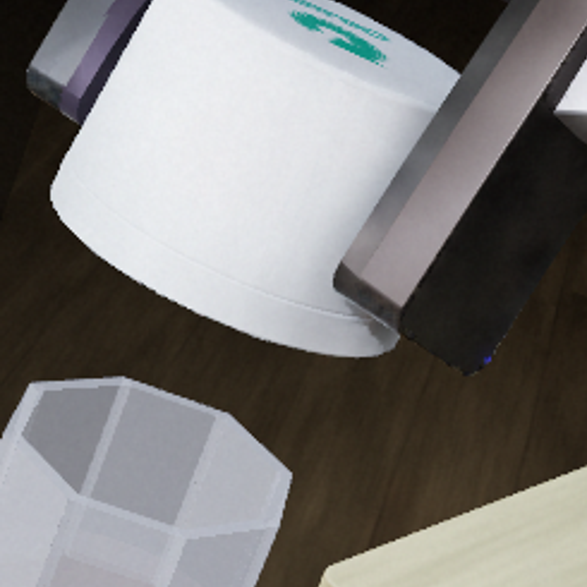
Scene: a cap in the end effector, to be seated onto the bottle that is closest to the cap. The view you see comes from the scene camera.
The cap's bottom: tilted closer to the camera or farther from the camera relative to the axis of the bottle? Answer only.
Closer
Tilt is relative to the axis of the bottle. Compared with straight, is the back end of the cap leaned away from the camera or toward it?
Away from the camera
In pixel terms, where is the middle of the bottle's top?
[152, 453]
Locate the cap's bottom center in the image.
[228, 265]
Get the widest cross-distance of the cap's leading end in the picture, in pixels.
378
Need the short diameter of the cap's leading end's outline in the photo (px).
107
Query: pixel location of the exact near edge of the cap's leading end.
[209, 320]
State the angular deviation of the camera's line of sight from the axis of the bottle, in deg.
61.5
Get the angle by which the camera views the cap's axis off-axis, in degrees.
73.1
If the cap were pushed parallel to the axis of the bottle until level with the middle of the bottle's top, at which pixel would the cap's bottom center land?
[155, 455]
